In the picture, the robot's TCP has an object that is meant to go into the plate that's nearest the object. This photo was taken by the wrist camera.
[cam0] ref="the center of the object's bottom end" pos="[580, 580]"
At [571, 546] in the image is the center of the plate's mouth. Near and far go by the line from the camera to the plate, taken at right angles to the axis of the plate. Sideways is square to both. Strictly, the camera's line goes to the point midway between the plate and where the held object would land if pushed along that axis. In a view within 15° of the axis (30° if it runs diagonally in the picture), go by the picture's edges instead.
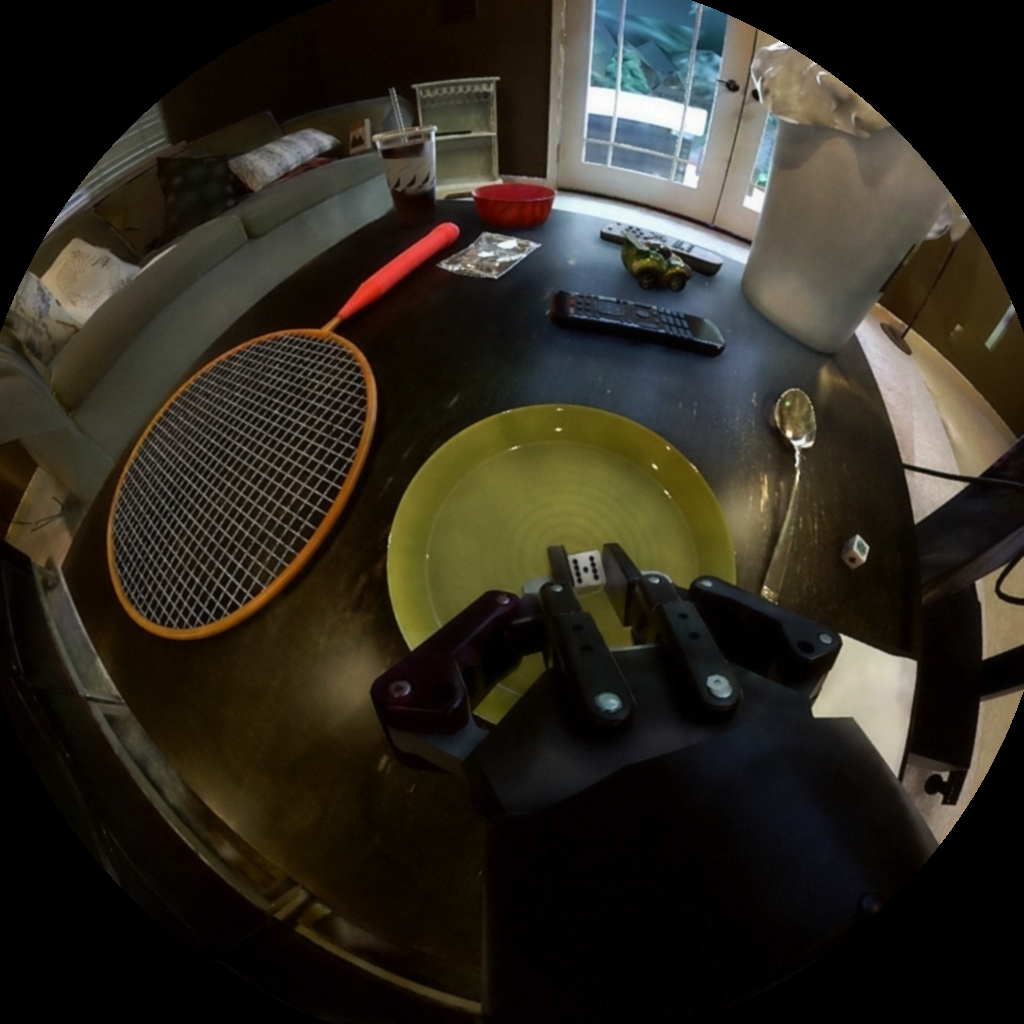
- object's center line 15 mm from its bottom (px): [585, 570]
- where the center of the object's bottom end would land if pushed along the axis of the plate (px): [579, 582]
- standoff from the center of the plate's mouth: 2.9 mm

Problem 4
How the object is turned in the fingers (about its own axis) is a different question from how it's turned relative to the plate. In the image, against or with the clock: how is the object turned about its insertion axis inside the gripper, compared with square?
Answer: against the clock

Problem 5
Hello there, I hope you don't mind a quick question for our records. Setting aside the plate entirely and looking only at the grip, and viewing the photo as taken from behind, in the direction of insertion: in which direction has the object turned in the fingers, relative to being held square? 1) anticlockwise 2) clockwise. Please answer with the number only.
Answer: 1

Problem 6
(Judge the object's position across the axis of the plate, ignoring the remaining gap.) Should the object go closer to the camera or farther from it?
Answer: Farther

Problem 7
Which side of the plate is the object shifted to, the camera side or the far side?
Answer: The camera side, 15.3 mm.

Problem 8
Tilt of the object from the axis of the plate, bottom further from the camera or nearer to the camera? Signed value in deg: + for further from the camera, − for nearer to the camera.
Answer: 0
